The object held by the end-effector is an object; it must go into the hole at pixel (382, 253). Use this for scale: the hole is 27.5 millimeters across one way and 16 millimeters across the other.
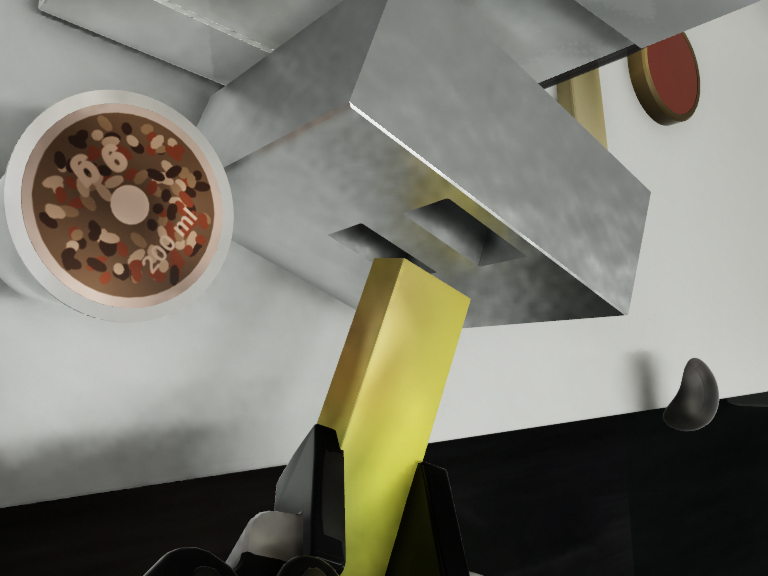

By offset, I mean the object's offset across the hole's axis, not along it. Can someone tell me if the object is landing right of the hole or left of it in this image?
It's landing right of it.
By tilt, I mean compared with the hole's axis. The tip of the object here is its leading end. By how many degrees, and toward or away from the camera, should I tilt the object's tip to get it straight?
5.3 degrees, away from the camera.
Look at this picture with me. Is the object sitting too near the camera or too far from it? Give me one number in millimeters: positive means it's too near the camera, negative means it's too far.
+5.0 mm
